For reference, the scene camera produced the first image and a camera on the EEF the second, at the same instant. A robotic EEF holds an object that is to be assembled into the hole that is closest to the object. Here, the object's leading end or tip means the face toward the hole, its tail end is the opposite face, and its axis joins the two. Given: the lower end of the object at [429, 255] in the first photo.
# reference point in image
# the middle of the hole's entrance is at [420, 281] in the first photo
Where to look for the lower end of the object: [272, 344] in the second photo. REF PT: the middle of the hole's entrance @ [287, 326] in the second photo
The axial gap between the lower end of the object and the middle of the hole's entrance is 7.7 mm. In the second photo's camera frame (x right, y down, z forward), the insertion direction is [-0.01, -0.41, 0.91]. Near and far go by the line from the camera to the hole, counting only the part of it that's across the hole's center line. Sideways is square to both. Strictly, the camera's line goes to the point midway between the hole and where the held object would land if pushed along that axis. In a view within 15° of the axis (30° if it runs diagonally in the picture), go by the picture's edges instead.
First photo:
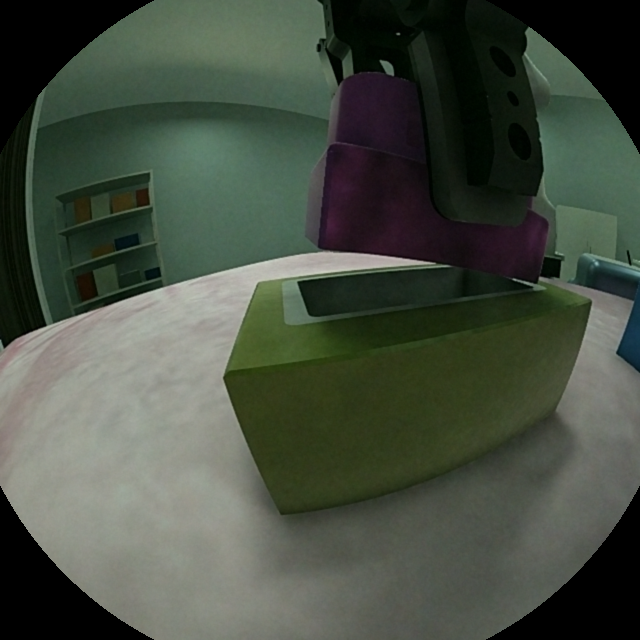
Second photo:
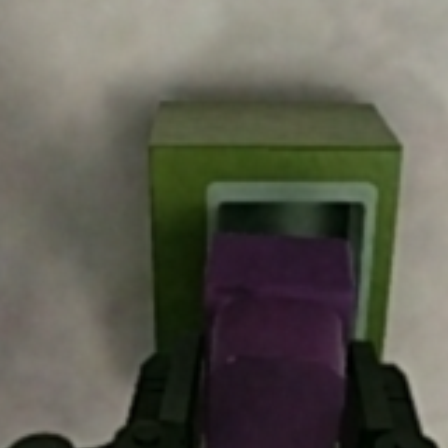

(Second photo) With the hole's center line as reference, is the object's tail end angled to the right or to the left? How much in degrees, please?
left, 5 degrees
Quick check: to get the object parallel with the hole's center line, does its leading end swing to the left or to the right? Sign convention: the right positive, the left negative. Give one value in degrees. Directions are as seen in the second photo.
-5
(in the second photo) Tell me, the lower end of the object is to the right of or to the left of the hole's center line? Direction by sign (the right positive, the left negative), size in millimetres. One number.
-4
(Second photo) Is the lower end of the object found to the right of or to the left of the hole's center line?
left
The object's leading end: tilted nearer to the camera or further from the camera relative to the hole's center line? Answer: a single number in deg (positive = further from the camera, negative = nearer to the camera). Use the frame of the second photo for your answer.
-9
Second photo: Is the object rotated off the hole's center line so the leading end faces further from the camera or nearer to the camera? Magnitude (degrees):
nearer, 9 degrees
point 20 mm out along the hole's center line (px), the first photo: [418, 209]
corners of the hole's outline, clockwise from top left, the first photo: [296, 280], [466, 265], [536, 287], [309, 318]
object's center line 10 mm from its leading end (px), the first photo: [435, 218]
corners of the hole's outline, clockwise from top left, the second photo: [217, 200], [366, 201], [346, 433], [216, 434]
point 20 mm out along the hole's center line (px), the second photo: [293, 369]
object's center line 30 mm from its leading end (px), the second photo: [271, 435]
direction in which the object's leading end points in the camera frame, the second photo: [0.05, -0.56, 0.82]
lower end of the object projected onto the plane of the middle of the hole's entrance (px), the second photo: [270, 328]
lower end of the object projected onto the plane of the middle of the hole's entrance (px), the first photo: [429, 284]
